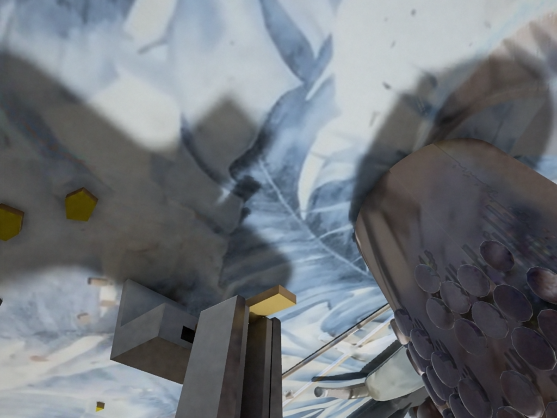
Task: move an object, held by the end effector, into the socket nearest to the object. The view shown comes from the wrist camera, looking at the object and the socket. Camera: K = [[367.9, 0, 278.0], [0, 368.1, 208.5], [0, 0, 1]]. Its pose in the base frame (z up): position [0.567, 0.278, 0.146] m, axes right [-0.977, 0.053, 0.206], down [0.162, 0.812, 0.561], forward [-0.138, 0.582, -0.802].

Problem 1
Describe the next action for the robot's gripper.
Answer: Shift the object 3.1 mm toward the camera. Then slide it straight in.

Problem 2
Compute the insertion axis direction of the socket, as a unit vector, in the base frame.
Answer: [0.75, 0.60, -0.28]

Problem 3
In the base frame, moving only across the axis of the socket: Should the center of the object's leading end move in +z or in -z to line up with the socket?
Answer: +z

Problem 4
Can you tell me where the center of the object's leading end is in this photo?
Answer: [201, 331]

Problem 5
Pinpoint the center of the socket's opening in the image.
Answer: [192, 336]

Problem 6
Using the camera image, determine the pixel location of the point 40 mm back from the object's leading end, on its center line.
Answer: [274, 300]

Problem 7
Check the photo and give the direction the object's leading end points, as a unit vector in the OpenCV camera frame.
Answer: [-0.76, 0.44, 0.48]

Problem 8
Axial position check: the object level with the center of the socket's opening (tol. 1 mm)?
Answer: no

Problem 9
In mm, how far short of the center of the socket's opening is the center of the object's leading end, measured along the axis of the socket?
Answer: 2.7 mm

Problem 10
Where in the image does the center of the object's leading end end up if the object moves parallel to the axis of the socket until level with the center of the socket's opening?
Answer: [197, 333]

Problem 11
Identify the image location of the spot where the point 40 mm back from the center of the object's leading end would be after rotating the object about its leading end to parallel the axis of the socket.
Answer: [274, 298]

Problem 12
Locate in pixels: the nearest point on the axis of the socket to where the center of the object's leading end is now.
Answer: [196, 334]
